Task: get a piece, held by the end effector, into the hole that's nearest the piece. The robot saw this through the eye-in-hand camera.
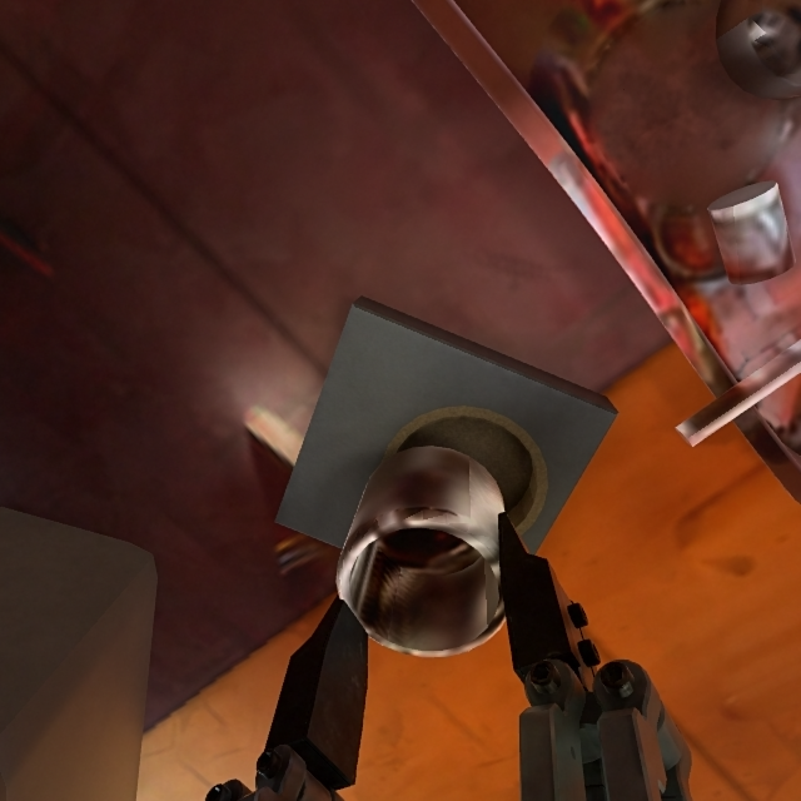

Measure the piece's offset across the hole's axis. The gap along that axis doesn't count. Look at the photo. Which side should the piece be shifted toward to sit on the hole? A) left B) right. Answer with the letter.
B

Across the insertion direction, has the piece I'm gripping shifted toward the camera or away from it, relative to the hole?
It has shifted away from the camera.

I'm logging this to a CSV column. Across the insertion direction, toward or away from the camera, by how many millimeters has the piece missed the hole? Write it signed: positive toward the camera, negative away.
-10
